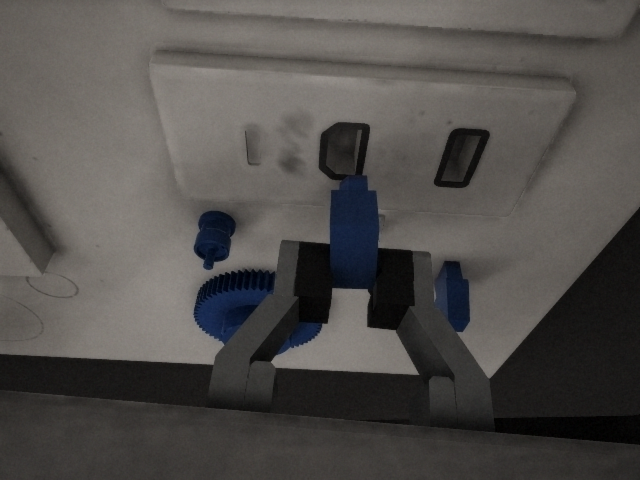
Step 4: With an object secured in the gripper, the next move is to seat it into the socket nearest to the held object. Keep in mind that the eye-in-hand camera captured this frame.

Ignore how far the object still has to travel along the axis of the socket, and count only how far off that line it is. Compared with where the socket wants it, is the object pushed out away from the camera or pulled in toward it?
Pushed out
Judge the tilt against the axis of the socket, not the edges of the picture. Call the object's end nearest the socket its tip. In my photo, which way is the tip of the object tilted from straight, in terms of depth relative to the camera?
Away from the camera
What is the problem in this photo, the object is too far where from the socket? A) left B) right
B
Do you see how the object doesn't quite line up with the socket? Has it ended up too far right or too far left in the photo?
It's ended up too far right.
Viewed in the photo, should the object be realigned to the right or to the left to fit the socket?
Left
